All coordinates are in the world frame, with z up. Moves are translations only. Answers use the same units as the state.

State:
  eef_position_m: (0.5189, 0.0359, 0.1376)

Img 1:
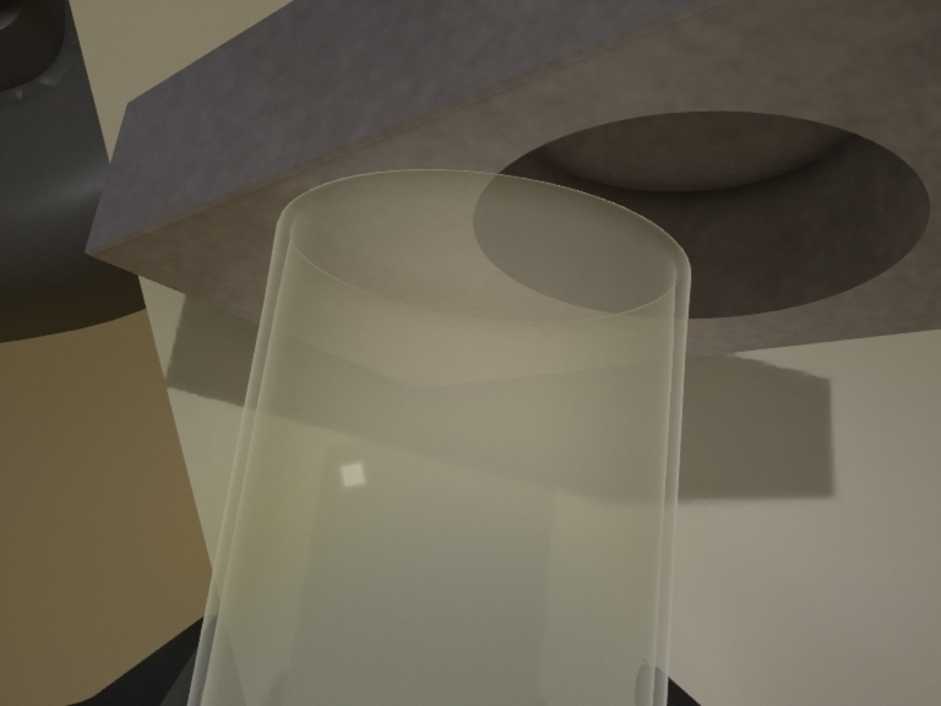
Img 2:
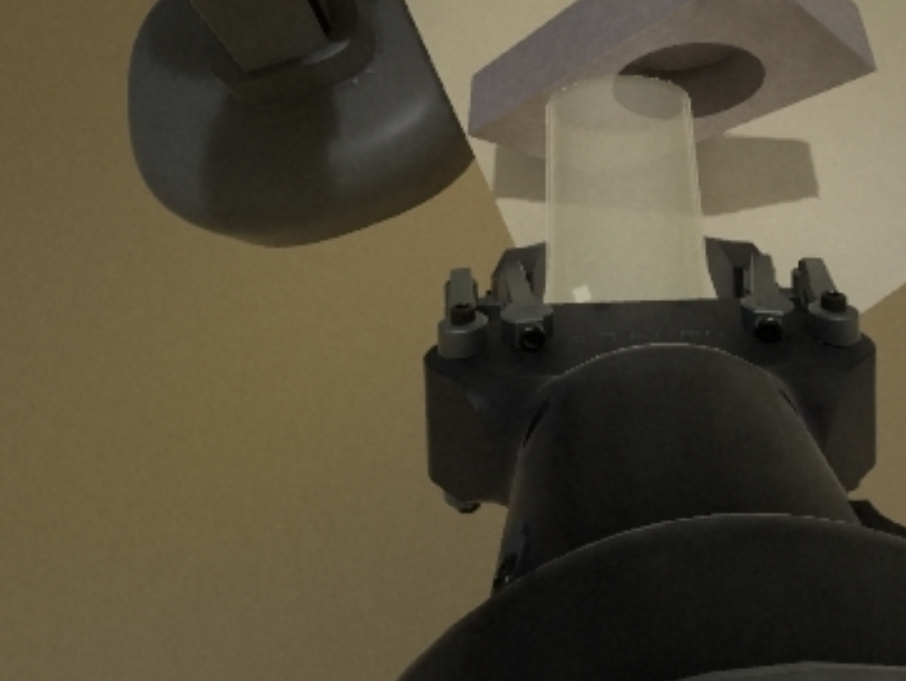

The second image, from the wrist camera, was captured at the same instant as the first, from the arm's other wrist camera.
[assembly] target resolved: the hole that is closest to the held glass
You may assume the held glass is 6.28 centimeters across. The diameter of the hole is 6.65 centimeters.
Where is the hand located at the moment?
(0.5189, 0.0359, 0.1376)
